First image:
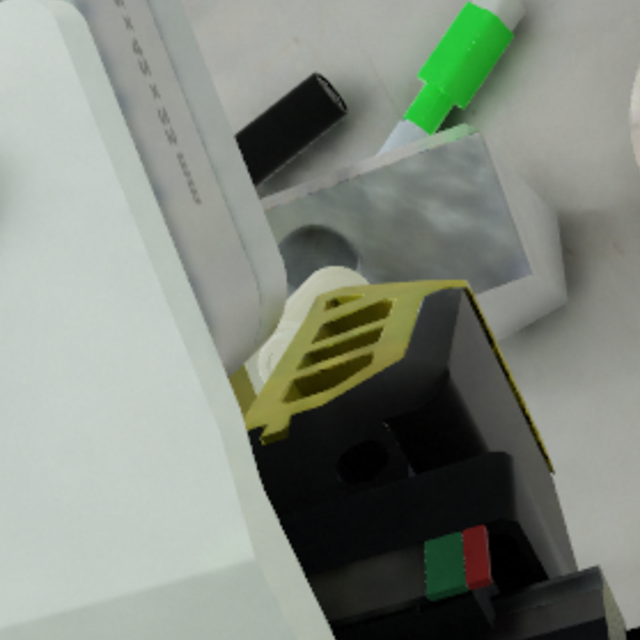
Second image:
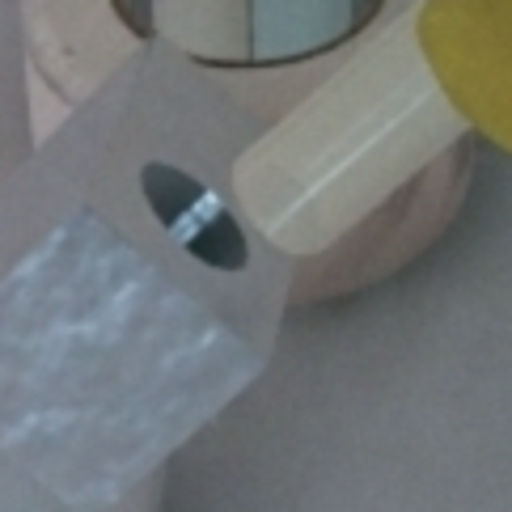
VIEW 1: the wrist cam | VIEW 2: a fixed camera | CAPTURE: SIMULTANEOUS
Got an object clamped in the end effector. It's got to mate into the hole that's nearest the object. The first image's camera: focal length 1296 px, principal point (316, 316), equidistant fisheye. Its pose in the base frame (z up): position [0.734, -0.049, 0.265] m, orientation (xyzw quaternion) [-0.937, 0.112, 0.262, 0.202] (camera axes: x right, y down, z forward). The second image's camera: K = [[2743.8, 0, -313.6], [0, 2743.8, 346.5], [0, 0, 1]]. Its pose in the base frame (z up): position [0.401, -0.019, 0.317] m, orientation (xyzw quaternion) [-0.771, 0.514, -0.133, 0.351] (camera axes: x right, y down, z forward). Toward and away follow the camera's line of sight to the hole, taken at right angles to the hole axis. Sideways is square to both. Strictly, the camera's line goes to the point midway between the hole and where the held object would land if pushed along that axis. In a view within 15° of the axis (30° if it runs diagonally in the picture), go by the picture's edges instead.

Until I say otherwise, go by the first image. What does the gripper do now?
Swing the object's rear end 11° to the right and 3° toward the top of the picture, pivoting on its leading end. Move the object 4 mm to the left and 5 mm toward the top of the picture. Then guide it straight in.
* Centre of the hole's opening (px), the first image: (315, 270)
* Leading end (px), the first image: (337, 306)
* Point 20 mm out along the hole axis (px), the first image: (313, 288)
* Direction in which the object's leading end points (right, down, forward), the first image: [0.20, -0.23, 0.95]
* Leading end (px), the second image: (281, 204)
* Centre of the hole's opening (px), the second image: (195, 216)
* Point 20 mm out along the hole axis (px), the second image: (309, 108)
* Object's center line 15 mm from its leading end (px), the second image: (363, 133)
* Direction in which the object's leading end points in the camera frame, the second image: [-0.49, 0.52, 0.70]
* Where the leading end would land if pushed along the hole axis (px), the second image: (237, 244)
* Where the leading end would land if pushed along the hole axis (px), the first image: (337, 299)
